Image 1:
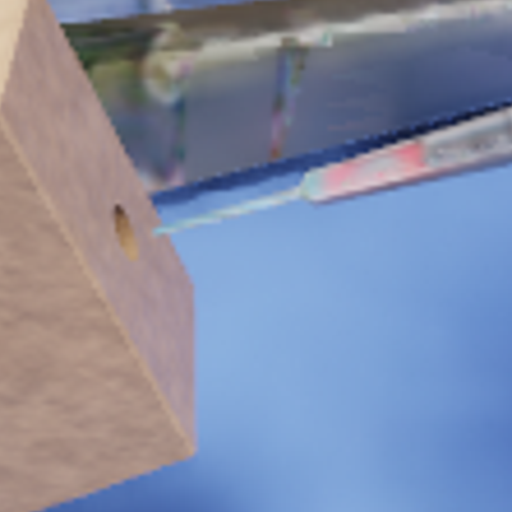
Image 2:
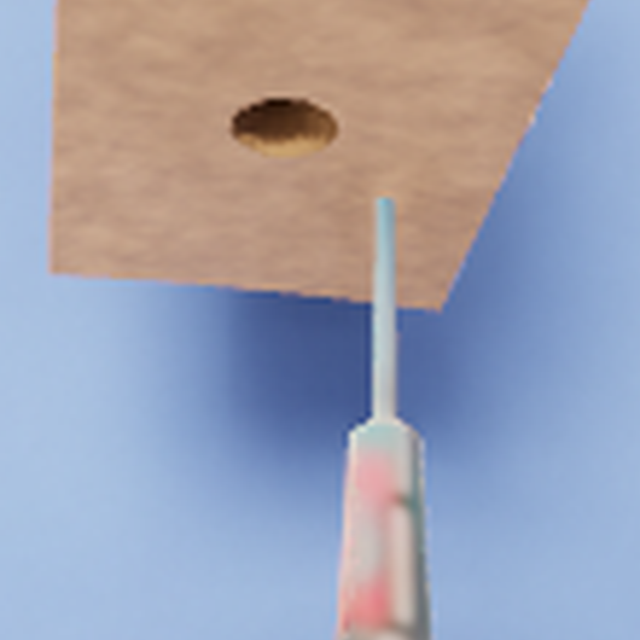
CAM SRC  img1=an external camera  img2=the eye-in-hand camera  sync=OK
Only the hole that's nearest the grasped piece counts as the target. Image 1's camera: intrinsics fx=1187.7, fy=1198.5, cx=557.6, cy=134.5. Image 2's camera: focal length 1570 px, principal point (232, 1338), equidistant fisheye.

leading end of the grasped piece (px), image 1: (155, 232)
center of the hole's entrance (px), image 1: (125, 232)
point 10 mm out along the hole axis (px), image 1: (209, 204)
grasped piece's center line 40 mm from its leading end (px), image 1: (468, 147)
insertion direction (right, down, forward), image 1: [-0.94, 0.32, -0.10]
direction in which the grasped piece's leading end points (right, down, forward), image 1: [-0.95, 0.26, -0.17]
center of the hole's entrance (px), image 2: (284, 127)
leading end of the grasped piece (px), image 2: (385, 201)
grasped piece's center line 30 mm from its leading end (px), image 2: (384, 582)
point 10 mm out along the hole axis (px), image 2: (280, 240)
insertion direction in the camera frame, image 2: [0.04, -1.00, -0.08]
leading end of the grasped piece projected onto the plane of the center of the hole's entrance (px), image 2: (385, 193)
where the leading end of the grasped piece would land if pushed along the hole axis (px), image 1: (149, 234)
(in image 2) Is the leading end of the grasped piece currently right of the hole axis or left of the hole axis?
right
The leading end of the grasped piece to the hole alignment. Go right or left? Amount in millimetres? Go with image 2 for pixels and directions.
left, 6.9 mm
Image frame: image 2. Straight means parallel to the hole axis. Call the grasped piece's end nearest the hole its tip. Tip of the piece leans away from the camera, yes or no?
No
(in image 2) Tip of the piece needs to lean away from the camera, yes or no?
Yes
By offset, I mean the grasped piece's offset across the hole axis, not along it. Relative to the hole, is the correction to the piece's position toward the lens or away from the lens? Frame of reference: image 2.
Toward the lens
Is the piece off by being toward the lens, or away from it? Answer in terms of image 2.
Away from the lens, 7.5 mm.
